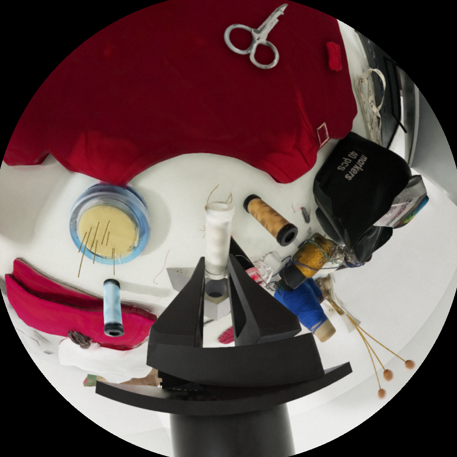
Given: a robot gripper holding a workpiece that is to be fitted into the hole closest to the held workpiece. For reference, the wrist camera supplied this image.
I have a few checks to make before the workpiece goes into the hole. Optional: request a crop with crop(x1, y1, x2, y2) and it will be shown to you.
crop(150, 170, 320, 340)
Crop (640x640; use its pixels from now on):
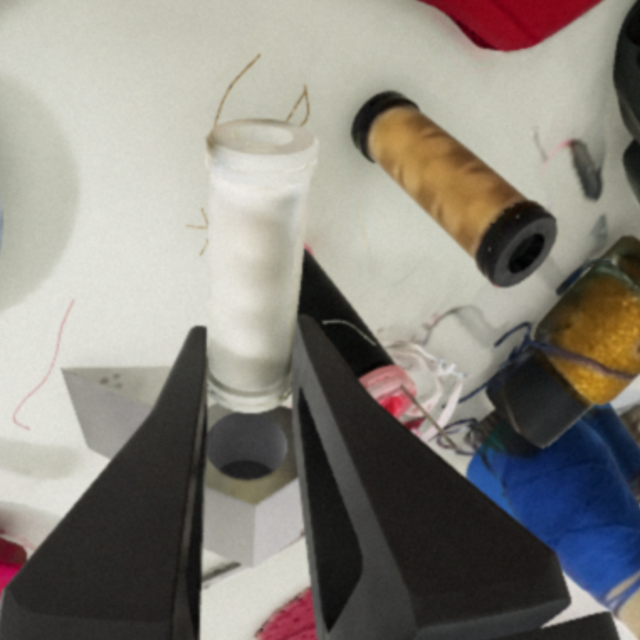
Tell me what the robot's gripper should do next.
Tilt the workpiece's back end 9° to the near side, pivoting on its leading end. Then guide it straight in.
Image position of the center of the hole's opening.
[246, 444]
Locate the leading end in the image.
[248, 383]
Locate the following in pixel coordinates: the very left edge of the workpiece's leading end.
[204, 381]
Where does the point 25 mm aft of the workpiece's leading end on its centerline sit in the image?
[253, 290]
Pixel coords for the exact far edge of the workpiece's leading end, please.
[249, 354]
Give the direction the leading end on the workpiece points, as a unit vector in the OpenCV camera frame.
[-0.08, 0.88, 0.47]
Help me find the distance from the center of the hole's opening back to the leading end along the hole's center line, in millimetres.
25
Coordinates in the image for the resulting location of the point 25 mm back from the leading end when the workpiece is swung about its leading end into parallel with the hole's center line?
[251, 303]
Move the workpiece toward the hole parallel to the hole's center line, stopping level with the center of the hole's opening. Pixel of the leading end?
[247, 443]
